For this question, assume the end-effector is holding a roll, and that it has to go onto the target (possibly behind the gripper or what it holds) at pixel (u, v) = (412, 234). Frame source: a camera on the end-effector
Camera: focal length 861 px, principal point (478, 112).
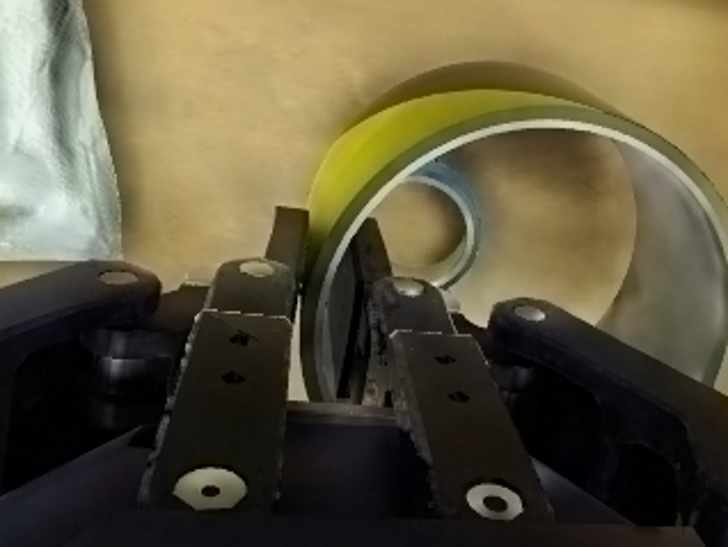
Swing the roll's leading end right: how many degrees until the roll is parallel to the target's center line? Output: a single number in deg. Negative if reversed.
+9.9
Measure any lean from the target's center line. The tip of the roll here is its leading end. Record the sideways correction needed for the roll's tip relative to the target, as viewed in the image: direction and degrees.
Right, 9.9°
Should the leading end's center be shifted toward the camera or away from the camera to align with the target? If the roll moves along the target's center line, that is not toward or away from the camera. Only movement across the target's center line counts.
away
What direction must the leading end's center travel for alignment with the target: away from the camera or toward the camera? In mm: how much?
5 mm away
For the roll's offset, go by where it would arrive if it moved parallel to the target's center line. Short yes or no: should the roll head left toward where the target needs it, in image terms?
Yes
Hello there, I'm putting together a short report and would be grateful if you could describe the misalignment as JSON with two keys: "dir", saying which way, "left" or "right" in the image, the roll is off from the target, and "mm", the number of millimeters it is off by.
{"dir": "right", "mm": 18}
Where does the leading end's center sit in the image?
(483, 235)
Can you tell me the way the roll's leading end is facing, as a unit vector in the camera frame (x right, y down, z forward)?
[-0.18, -0.20, 0.96]
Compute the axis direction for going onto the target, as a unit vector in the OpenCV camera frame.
[-0.01, -0.19, 0.98]
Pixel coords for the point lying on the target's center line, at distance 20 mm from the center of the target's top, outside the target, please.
(407, 262)
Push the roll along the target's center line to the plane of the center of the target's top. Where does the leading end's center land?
(483, 222)
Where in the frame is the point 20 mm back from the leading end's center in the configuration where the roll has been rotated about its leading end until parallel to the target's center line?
(484, 264)
